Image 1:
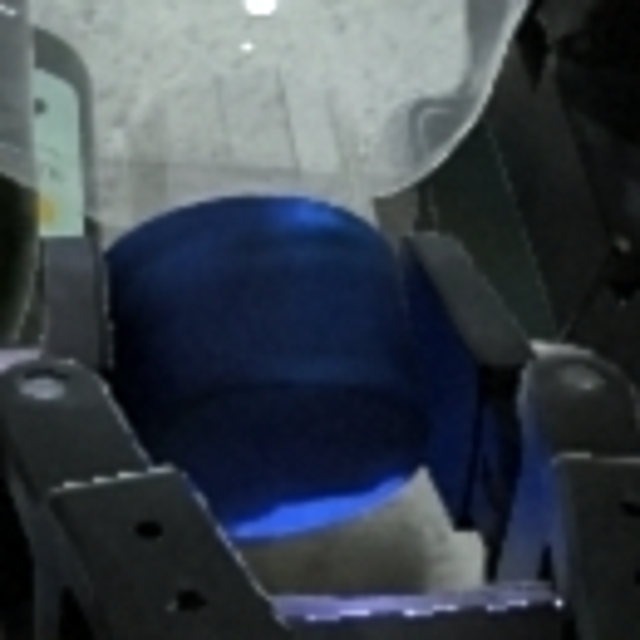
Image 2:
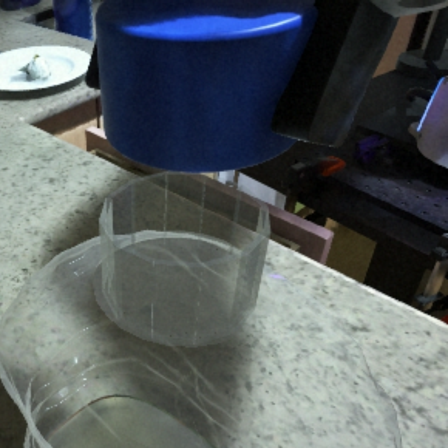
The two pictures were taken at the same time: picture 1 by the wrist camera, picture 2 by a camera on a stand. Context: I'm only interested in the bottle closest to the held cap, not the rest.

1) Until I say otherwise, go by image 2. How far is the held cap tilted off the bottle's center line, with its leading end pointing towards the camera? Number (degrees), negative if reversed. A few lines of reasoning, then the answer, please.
If it were straight, the held cap would be seen about 64° from end-on
It's seen about 62° from end-on
Its back end leans 64 - 62 = 2° nearer to the camera, so its leading end points further from the camera
Final answer: -2
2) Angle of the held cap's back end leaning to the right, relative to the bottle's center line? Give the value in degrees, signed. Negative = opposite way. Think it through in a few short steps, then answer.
Leading end at (199, 123)
20 mm back along its center line: (203, 30)
If it were straight, that would be at (207, 29)
The difference has a component of 3.2 px to the left
At about 5.33 px/mm, that's 3.2 / 5.33 = 0.6 mm
Its back end leans asin(0.6 / 20) = 2° that way, so its leading end points to the right
Final answer: -2
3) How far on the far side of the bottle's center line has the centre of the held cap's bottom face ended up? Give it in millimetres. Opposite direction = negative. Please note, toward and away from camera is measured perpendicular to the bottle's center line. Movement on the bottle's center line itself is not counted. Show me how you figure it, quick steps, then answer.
Image 2: leading end at (199, 123), bottle at (182, 213)
Image 1: leading end at (240, 289), bottle at (256, 260)
Let g be the gap along the axis, d the offset away from image 2's camera, and s the offset to the right in image 2
s ≈ 2.2 mm
In image 2 it looks 19.7 mm out along the axis: 0.82 g + 0.57 d - 0.01 s = 19.7
In image 1 it looks 3.4 mm out along the axis: 0.79 g - 0.57 d - 0.21 s = 3.4
Solving: g = 14.6 mm, d = 13.5 mm
Final answer: 13.5
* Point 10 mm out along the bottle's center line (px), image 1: (264, 316)
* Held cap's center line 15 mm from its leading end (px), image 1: (252, 389)
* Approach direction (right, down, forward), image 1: [-0.04, -0.79, 0.62]
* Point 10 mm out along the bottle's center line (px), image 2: (185, 173)
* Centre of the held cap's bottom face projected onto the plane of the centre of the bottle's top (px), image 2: (194, 181)
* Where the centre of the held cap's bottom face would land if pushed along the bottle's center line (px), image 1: (228, 204)
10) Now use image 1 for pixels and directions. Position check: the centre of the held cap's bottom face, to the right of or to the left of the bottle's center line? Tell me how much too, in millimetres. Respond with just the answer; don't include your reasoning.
2.7 mm left
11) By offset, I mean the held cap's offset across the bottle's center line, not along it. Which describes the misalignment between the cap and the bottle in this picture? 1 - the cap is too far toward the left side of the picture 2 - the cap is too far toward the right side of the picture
1
